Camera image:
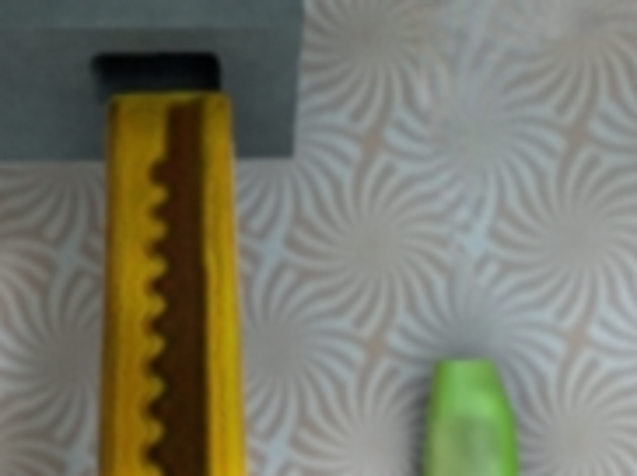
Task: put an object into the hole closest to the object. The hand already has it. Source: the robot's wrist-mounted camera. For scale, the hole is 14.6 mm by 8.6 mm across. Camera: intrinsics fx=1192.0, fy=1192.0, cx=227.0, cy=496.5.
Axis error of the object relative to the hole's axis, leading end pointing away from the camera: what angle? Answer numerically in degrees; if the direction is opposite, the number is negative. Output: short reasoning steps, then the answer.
If it were straight, the object would be seen about 49° from end-on
It's seen about 42° from end-on
Its rear end leans 49 - 42 = 7° towards the camera, so its leading end points away from the camera
=> 7

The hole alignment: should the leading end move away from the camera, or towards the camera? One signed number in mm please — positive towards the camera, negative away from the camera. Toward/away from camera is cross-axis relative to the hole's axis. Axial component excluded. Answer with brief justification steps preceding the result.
Leading end at x=169, y=114, hole at x=156, y=80
Gap along the axis ≈ 3.0 mm
Pushed straight in, it lands at x=169, y=93
Its miss has a component of 12.6 px away from the camera
Scale that way ≈ 6.16 px/mm
Offset = 12.6 / 6.16 = 2.0 mm
=> 2.0

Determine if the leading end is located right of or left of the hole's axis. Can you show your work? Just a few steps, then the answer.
Leading end at x=169, y=114, hole at x=156, y=80
Gap along the axis ≈ 3.0 mm
Pushed straight in, it lands at x=169, y=93
Its miss has a component of 13.9 px right
Scale that way ≈ 8.74 px/mm
Offset = 13.9 / 8.74 = 1.6 mm
=> Right
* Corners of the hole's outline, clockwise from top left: x=87, y=53, x=220, y=52, x=220, y=105, x=95, y=107
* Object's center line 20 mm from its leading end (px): x=170, y=247
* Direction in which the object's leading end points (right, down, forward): [-0.03, -0.86, 0.50]
